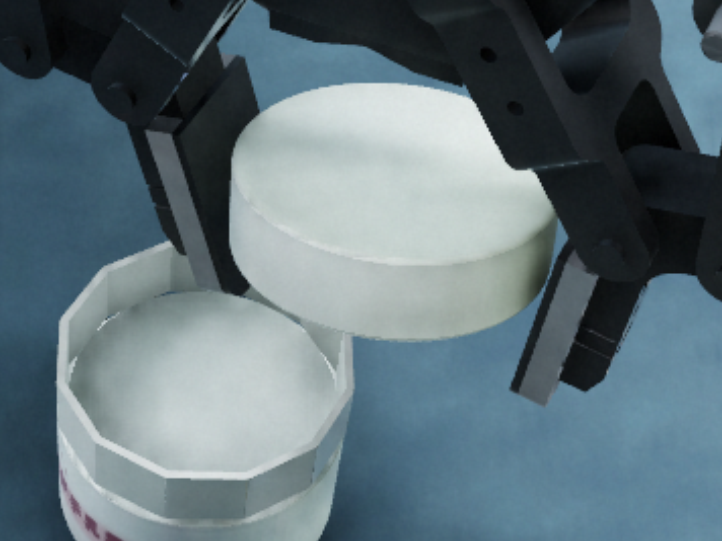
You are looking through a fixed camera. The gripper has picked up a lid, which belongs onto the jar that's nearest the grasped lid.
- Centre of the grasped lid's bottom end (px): (391, 245)
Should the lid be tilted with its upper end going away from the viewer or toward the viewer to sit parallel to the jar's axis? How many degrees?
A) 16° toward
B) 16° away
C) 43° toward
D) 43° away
A
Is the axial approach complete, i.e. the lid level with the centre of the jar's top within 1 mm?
No
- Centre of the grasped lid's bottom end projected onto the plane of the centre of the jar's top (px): (373, 337)
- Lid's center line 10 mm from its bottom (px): (396, 195)
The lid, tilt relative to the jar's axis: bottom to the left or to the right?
Right
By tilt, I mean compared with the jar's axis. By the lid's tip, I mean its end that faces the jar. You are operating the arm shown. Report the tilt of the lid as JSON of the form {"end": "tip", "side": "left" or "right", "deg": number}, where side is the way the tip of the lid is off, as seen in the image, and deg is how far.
{"end": "tip", "side": "right", "deg": 3}
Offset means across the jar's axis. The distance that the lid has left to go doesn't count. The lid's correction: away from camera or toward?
Toward the camera.
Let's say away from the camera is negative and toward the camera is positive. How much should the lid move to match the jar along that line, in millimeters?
+8.7 mm
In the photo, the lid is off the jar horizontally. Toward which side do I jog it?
The left side
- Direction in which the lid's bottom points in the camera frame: [-0.12, 0.78, 0.62]
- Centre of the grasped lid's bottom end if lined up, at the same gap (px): (214, 262)
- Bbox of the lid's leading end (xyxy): [229, 159, 550, 344]
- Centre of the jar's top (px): (207, 355)
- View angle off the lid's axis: 56°
